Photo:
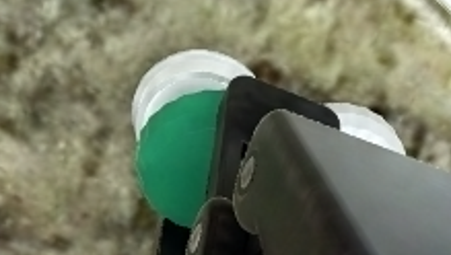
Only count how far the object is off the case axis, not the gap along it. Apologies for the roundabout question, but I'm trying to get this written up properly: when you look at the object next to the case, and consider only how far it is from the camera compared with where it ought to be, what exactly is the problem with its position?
It's too close to the camera
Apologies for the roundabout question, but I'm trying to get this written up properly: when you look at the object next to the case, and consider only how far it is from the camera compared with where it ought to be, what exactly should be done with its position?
Move it farther from the camera
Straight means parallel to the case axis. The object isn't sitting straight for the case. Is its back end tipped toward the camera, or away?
Away
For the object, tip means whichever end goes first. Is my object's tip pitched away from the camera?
No.
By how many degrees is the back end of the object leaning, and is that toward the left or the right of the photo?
3°, toward the right.
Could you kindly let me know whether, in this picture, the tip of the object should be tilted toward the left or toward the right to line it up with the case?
The tip should be tilted toward the right.
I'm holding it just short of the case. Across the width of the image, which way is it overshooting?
To the right.
